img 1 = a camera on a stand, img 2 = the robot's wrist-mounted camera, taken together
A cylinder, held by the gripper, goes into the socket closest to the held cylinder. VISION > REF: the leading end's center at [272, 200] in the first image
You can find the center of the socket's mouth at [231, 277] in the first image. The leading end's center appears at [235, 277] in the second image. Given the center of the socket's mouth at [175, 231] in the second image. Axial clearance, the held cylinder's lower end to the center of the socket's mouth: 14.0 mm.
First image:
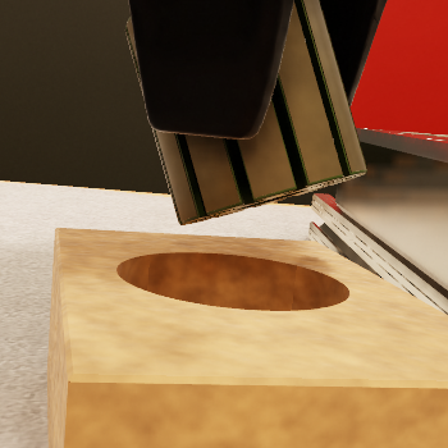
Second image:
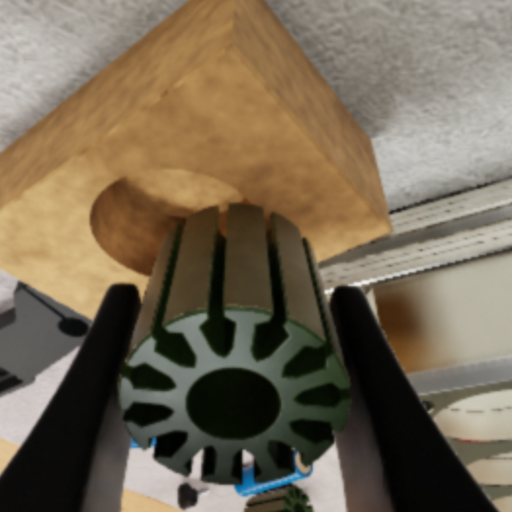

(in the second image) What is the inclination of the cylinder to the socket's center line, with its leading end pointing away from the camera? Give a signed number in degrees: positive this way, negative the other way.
+23

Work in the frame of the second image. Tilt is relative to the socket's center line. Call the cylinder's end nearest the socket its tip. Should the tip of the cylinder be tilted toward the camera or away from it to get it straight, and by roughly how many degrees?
Toward the camera, 23°
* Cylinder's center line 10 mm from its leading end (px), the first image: [259, 153]
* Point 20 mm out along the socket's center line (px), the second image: [168, 295]
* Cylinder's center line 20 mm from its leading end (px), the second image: [234, 326]
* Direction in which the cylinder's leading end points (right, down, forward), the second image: [0.02, -0.42, 0.91]
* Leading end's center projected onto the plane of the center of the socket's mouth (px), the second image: [236, 234]
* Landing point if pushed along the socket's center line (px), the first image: [264, 265]
